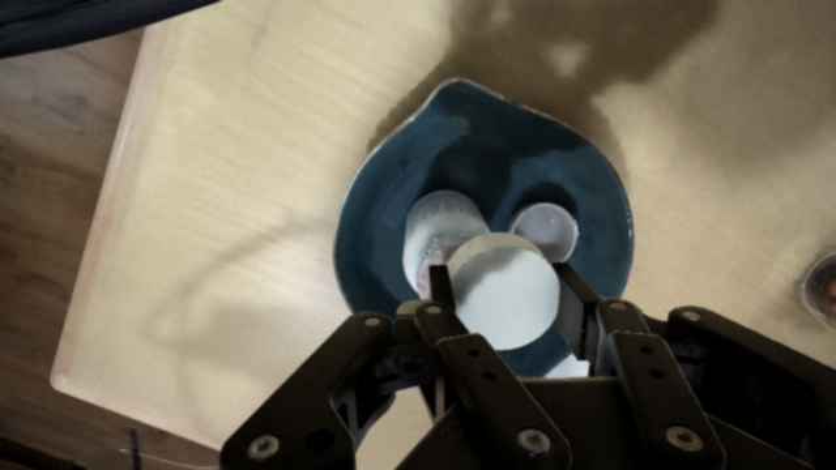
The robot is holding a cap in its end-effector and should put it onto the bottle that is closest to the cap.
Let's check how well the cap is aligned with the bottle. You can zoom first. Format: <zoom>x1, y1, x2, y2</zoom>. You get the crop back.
<zoom>390, 150, 620, 380</zoom>
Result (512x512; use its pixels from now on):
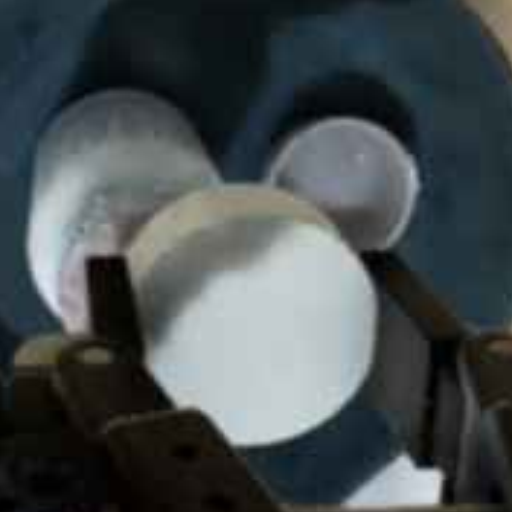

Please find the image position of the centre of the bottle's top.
(145, 293)

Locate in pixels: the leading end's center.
(234, 295)

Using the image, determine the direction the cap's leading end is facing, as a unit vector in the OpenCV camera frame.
[0.00, -0.30, 0.95]

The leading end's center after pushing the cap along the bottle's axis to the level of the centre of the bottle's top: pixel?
(218, 255)

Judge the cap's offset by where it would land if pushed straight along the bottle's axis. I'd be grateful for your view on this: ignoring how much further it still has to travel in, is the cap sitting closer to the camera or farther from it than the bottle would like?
closer

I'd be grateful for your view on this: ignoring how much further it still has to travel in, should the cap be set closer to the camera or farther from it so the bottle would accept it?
farther

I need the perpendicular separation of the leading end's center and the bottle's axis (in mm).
17.1
